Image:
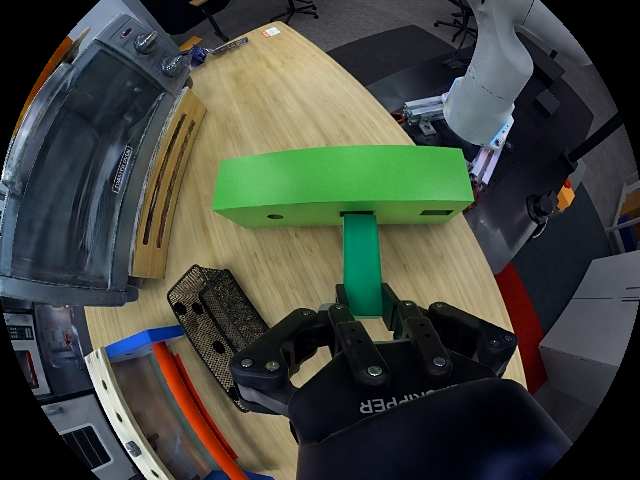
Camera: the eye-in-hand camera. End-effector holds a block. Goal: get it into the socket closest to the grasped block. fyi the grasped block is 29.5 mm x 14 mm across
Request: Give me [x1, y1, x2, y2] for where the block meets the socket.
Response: [290, 170, 460, 340]
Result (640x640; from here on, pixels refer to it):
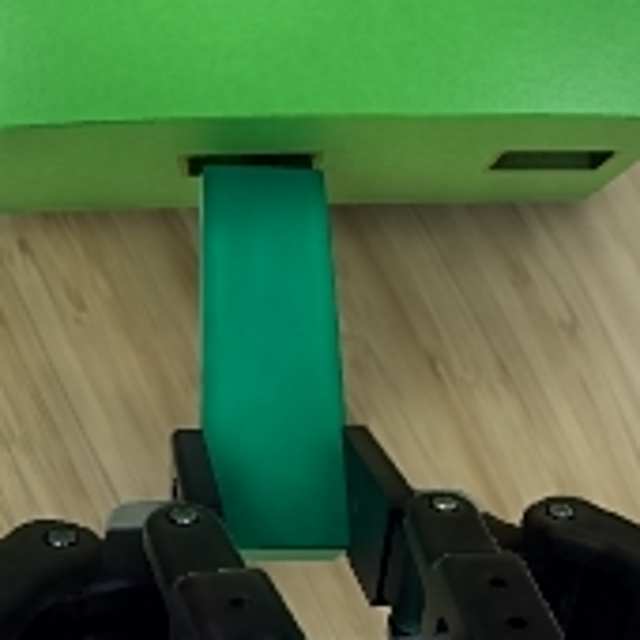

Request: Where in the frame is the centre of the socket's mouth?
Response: (250, 164)

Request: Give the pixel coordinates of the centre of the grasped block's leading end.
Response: (260, 182)

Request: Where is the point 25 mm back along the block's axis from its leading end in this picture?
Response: (265, 269)

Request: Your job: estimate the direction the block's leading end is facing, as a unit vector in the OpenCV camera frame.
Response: [0.05, -0.85, 0.52]

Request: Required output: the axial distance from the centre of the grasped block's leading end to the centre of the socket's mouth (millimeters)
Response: 4.4

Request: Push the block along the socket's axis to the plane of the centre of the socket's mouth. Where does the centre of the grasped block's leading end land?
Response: (259, 164)

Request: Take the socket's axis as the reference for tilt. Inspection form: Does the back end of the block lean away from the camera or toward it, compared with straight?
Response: The back end leans 20.3° toward the camera.

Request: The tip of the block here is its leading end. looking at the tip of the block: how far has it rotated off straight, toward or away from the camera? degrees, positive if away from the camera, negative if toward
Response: +20.3°

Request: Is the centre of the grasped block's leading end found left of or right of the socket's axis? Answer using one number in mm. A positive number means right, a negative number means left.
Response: 2.4

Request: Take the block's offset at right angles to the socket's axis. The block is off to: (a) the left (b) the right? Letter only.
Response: b

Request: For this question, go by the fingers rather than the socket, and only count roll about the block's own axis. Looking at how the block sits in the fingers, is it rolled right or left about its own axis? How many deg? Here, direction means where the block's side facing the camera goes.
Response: 2.0° left

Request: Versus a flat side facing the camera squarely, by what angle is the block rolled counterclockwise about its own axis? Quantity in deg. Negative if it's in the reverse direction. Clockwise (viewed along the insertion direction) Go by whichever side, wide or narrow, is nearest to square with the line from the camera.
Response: -8.2

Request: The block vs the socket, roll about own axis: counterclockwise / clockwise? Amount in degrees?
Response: 5.9° clockwise

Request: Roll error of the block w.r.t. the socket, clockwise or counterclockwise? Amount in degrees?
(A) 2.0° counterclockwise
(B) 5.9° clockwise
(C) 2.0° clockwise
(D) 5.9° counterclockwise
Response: B

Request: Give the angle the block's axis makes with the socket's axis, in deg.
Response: 20.3
